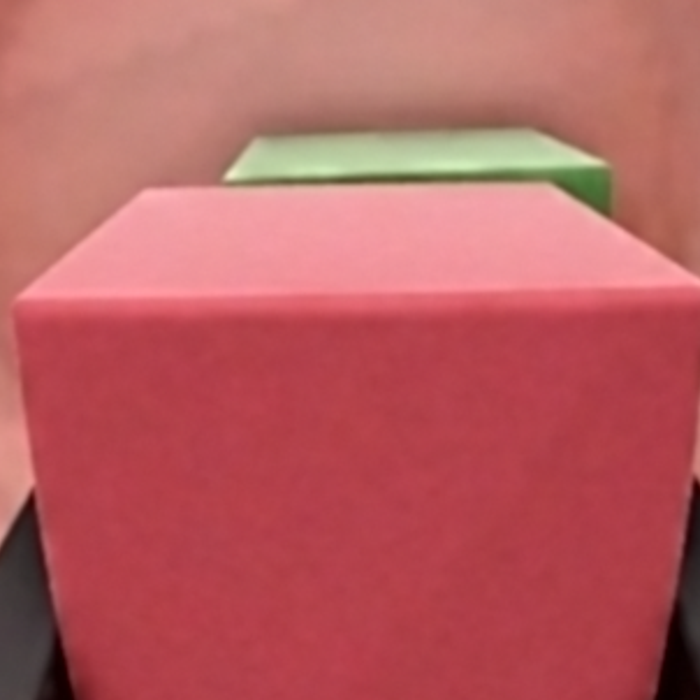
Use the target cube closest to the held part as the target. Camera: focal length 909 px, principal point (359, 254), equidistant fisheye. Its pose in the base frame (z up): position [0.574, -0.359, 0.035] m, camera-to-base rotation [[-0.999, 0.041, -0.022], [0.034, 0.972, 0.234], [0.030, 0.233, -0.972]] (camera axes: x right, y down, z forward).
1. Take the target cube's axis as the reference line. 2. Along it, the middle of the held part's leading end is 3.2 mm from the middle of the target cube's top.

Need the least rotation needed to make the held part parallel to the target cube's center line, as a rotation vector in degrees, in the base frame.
[0, 0, 0]
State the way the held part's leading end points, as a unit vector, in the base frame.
[0.01, 0.01, -1.00]
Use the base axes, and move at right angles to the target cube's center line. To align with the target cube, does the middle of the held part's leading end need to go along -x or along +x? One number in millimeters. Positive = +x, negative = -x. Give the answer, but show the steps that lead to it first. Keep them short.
Move right ≈ 9.8 mm, along [-0.99, -0.13, 0.00]
Move farther from the camera ≈ 0.5 mm, along [-0.13, 0.99, 0.00]
x: 9.8 × -0.99 + 0.5 × -0.13 = -9.8 mm
=> -9.8
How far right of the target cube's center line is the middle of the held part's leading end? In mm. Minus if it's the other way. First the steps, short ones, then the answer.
Leading end at (350, 379), target cube at (425, 361)
Gap along the axis ≈ 3.2 mm
Pushed straight on, it lands at (350, 370)
Its miss has a component of 75.3 px left
Scale that way ≈ 7.72 px/mm
Offset = 75.3 / 7.72 = 9.8 mm
=> -9.8
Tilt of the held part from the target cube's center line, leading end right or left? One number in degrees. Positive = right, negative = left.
0
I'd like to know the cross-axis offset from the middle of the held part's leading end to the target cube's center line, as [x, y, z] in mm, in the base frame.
[-9.7, -0.8, 0.0]
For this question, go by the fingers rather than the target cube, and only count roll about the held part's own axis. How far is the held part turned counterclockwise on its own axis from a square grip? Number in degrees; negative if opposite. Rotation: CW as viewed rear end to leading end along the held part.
-1
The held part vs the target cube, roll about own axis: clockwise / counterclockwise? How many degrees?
1 deg clockwise
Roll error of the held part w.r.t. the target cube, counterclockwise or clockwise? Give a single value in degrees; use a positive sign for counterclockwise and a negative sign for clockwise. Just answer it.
-1
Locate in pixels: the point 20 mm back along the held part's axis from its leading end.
(356, 446)
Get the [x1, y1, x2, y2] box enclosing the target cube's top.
[217, 164, 617, 535]
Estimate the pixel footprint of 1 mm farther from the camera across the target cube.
7.2
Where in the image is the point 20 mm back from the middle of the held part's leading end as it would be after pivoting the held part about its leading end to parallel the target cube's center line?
(354, 448)
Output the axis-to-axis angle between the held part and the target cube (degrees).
1
